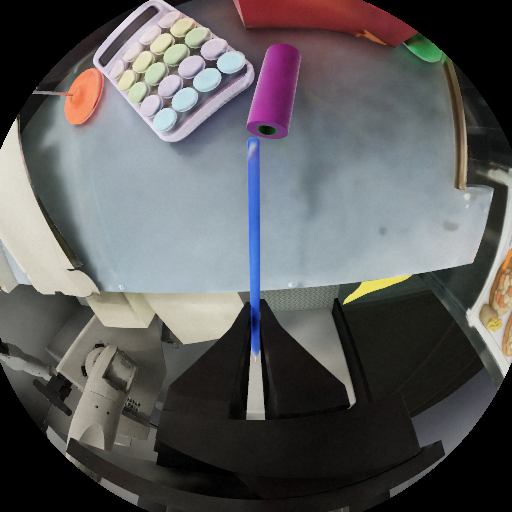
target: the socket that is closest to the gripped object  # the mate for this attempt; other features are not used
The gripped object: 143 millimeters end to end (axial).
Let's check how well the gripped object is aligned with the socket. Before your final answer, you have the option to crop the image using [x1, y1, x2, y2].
[200, 110, 320, 230]
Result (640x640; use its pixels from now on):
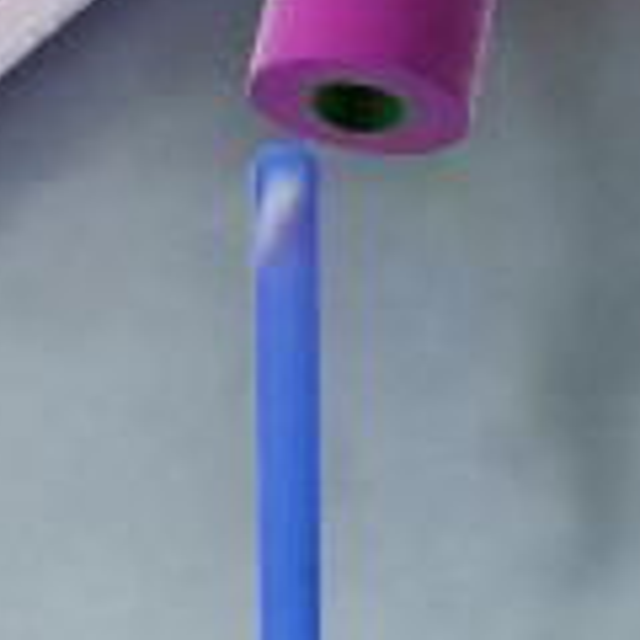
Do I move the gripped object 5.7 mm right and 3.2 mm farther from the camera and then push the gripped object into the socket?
Not yet. Swing the gripped object's tail end 11° left and 8° closer to the camera, pivoting on its leading end. Then make that move, and slide it straight in.
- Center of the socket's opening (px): (357, 109)
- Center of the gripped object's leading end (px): (285, 146)
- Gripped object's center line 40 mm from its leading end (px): (290, 581)
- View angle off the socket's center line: 64°
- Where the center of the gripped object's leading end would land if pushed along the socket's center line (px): (299, 83)
